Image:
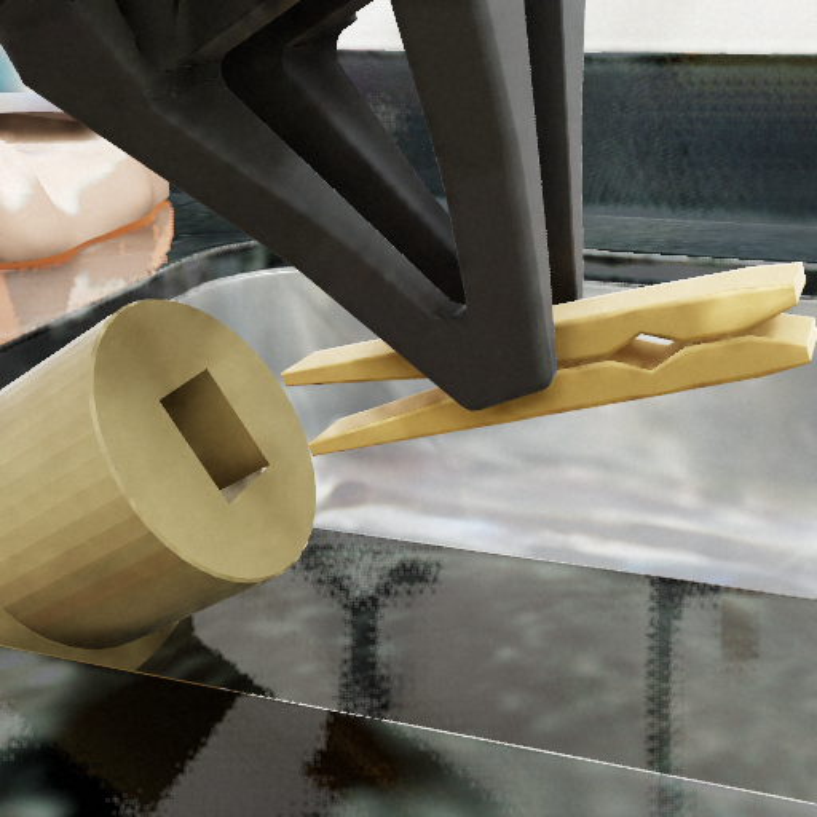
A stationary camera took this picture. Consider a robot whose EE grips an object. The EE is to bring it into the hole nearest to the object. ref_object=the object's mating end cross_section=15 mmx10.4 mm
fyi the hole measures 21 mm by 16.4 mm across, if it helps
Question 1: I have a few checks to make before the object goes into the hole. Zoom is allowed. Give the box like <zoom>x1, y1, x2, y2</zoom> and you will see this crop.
<zoom>30, 250, 470, 690</zoom>
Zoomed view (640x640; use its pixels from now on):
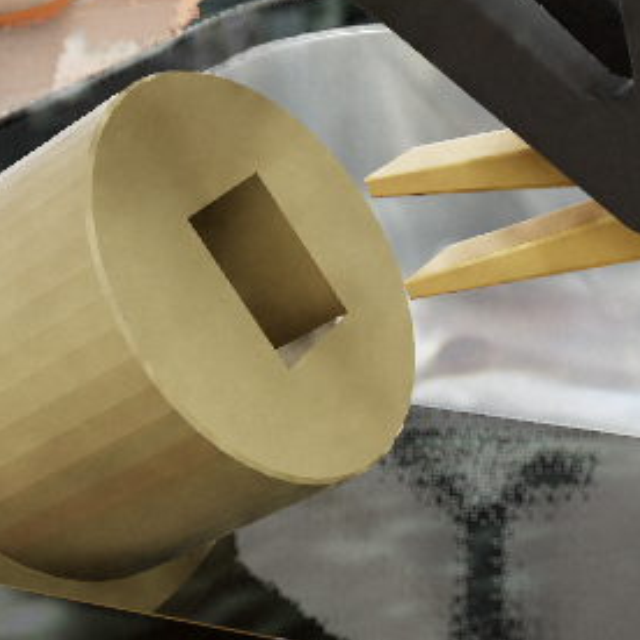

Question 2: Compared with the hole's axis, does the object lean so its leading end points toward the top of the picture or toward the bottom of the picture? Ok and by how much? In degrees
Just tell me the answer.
Up, 14 degrees

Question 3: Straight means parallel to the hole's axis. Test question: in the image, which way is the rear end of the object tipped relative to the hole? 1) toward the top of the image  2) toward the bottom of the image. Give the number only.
2

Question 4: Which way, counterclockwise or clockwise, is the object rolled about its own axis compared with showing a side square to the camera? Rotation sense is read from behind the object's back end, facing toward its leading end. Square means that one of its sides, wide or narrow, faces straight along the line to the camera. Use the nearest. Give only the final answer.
Counterclockwise

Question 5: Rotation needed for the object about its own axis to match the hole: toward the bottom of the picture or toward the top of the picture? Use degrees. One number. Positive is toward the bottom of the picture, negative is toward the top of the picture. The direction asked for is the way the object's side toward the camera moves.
1

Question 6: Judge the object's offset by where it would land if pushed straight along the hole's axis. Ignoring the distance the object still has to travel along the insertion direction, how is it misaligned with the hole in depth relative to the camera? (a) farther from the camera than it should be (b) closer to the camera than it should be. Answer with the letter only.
a

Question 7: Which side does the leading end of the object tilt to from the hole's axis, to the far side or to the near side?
Far side

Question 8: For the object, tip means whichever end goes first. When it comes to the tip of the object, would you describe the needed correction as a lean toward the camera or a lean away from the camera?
Toward

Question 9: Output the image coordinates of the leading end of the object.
(411, 222)

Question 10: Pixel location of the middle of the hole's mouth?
(271, 267)

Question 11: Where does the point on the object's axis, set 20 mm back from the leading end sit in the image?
(555, 196)

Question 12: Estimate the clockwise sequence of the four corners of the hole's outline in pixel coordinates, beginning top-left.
(186, 218), (256, 172), (348, 312), (288, 370)

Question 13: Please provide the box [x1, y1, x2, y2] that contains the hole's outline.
[186, 172, 348, 370]

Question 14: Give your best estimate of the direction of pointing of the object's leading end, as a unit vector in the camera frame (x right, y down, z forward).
[-0.83, 0.14, 0.54]

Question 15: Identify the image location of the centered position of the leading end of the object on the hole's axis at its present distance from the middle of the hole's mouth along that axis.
(388, 202)

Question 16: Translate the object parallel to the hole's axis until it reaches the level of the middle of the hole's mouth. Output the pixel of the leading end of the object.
(296, 286)

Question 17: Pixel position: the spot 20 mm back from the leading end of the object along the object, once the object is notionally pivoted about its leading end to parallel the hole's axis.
(549, 147)
